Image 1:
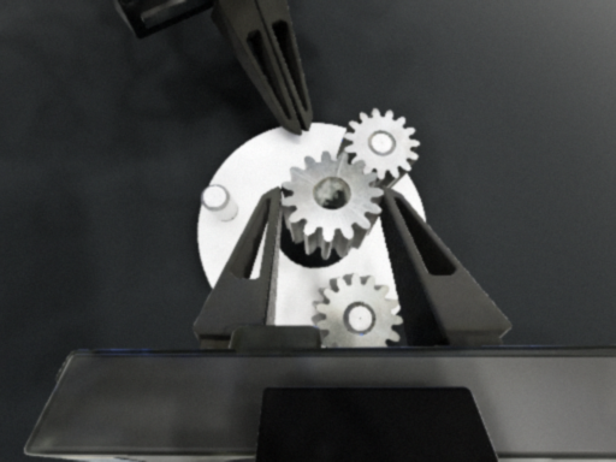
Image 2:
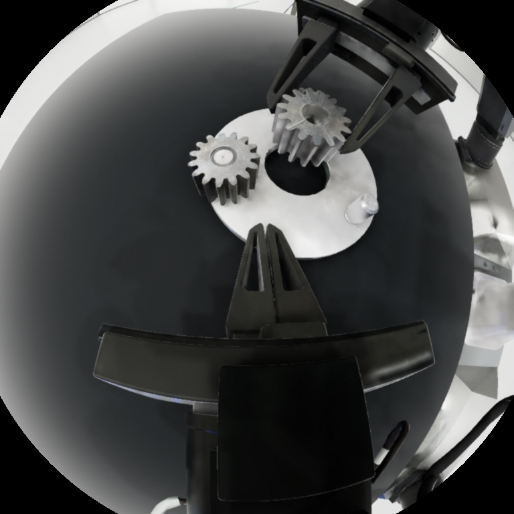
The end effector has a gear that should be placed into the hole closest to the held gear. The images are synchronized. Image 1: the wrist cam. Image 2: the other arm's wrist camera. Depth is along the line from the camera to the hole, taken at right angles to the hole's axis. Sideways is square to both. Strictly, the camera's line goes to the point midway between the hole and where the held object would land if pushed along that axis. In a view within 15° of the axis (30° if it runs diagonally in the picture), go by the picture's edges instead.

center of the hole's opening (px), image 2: (298, 165)
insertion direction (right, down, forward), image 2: [-0.07, 0.16, 0.98]
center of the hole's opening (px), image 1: (315, 225)
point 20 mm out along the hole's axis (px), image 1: (318, 217)
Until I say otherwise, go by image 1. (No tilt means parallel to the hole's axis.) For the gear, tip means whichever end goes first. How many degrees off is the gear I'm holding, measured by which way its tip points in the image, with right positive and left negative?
5°
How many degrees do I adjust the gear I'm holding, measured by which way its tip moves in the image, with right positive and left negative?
-5°
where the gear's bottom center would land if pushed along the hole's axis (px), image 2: (295, 161)
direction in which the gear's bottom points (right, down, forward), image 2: [-0.04, -0.02, 1.00]
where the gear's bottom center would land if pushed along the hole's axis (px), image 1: (322, 229)
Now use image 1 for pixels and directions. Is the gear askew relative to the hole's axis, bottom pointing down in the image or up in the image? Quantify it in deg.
down, 10°
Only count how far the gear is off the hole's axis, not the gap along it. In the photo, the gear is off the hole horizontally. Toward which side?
The right side
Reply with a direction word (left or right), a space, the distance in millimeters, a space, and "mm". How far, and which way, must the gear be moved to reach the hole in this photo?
left 4.1 mm
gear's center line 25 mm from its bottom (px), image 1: (331, 194)
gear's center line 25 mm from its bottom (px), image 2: (315, 115)
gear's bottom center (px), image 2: (304, 138)
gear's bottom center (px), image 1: (328, 218)
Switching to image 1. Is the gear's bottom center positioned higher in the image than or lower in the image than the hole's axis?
lower
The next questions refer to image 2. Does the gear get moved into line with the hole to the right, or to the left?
right
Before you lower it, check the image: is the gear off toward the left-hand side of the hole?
Yes
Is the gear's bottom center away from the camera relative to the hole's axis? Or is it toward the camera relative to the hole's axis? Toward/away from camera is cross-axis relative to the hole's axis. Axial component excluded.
away
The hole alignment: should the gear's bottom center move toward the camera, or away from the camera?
toward
